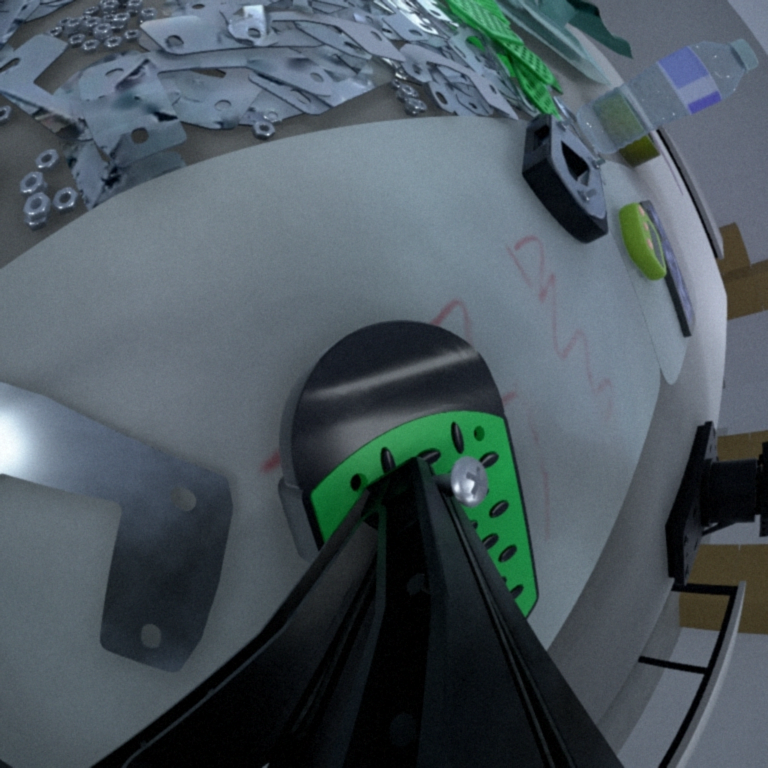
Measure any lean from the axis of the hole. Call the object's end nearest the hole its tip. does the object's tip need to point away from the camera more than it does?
yes
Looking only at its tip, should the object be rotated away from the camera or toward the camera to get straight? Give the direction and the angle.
Away from the camera, 2°
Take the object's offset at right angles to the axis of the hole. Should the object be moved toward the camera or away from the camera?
toward the camera
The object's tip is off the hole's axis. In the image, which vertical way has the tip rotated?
Down
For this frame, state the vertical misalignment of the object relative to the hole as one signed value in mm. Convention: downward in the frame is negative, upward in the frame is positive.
-2 mm
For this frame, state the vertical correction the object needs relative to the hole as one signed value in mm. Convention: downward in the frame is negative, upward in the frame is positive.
+2 mm
